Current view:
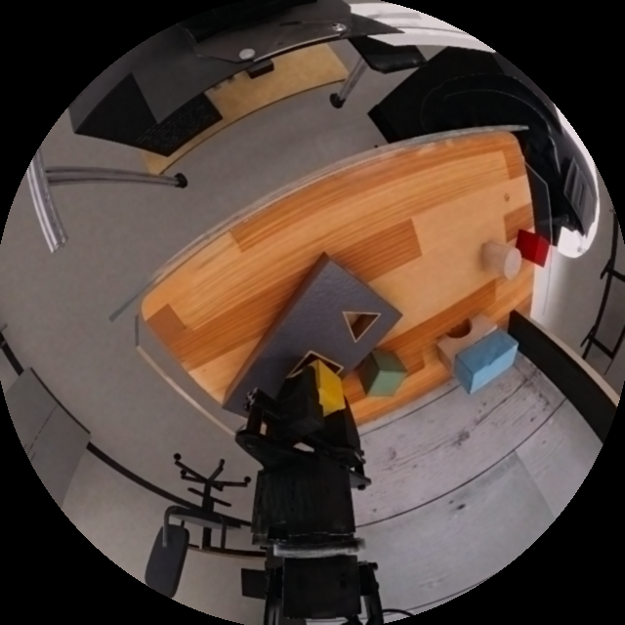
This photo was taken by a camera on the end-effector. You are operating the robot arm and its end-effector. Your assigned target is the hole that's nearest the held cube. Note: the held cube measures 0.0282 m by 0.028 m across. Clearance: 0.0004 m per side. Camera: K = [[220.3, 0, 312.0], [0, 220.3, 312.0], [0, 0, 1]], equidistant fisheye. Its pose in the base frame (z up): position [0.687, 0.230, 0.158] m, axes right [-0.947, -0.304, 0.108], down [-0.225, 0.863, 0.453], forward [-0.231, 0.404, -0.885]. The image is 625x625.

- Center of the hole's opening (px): (314, 373)
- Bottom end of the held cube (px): (315, 377)
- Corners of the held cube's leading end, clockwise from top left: (289, 376), (317, 357), (340, 378), (313, 394)
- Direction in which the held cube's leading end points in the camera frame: [-0.03, -0.46, 0.89]
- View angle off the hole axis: 43.4°
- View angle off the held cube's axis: 44.3°
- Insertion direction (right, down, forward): [-0.11, -0.45, 0.88]
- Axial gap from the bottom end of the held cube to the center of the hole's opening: 1.5 mm
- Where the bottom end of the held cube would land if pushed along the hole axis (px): (315, 376)
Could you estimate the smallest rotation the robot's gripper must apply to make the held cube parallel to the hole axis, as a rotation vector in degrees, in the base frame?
[2, -4, 0]
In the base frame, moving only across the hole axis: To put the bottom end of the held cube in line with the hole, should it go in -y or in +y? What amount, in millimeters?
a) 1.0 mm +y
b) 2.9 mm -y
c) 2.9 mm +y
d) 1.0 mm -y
b
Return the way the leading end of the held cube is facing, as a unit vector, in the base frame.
[-0.08, -0.03, -1.00]
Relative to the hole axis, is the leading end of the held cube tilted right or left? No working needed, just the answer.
Right
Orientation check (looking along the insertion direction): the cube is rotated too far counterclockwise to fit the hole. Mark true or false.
False
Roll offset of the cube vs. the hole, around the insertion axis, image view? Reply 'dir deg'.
cw 13.6
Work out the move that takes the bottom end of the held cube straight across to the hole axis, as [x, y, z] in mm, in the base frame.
[1.1, -2.9, 0.0]
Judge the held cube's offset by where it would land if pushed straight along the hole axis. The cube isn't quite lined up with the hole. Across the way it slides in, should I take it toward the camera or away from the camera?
toward
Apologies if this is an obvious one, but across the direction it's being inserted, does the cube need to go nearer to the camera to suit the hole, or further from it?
nearer
